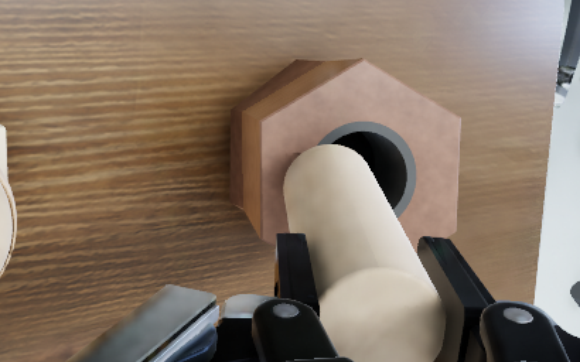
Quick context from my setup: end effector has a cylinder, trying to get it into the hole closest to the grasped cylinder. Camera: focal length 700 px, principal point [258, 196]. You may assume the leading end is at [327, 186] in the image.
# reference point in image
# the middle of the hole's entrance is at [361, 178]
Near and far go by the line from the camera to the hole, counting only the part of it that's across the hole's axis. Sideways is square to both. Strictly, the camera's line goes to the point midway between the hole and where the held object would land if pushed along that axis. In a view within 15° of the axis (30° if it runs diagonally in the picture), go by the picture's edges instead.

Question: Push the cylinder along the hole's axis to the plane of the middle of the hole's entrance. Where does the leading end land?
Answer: [325, 184]
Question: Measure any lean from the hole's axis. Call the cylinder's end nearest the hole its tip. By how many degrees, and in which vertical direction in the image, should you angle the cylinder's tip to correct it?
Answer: 12° down
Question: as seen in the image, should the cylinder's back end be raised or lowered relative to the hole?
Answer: it should be raised.
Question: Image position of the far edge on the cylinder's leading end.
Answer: [364, 208]
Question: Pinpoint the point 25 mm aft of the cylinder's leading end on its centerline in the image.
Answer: [337, 215]
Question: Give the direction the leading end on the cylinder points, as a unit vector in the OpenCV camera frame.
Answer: [-0.02, -0.35, 0.94]
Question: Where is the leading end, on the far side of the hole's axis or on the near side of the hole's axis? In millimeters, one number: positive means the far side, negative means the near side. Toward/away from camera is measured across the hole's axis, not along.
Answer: -9.7
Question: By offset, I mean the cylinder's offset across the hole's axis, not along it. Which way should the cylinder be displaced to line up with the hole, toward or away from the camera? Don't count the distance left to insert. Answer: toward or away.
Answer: away
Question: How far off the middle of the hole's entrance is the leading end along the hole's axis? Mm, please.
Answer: 4.3 mm
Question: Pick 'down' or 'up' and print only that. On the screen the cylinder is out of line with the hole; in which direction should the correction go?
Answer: up
